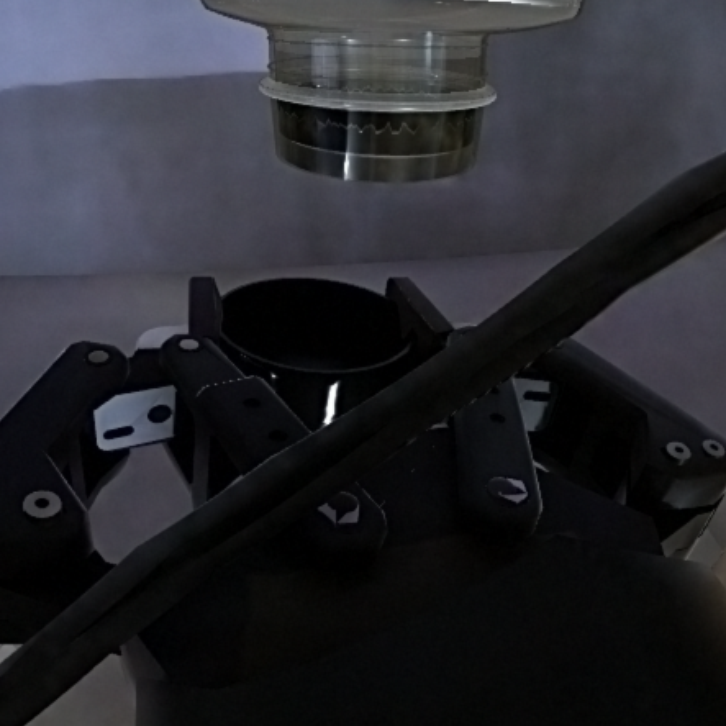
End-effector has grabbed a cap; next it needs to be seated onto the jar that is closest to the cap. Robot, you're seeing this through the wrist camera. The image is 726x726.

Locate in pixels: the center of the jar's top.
(375, 152)
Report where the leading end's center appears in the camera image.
(314, 317)
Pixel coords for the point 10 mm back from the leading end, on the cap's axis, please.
(310, 350)
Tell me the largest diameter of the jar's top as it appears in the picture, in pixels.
201
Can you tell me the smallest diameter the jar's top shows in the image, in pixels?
53
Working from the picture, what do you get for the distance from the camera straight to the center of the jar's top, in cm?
14.1 cm
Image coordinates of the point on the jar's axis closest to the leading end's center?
(365, 309)
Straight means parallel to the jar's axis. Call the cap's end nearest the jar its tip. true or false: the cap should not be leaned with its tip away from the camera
true
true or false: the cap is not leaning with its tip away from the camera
false
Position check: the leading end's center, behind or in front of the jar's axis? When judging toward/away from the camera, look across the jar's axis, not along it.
in front
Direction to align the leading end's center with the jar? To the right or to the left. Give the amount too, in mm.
13 mm right
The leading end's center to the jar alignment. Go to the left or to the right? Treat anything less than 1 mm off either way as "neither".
right
